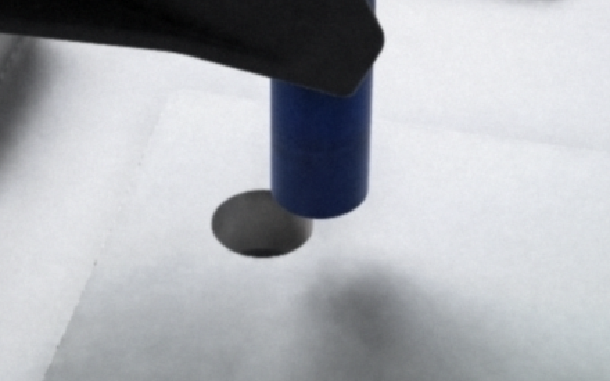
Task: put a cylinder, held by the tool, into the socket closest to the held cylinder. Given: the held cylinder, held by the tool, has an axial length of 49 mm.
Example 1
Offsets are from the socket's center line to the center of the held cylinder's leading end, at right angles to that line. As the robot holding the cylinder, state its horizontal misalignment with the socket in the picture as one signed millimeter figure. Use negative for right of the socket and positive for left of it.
-9 mm
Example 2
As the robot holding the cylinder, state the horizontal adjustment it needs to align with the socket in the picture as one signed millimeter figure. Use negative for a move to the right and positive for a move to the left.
+9 mm
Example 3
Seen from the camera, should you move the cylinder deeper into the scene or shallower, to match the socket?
Deeper
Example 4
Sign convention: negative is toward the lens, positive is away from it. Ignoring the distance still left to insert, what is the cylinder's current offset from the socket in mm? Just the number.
-7
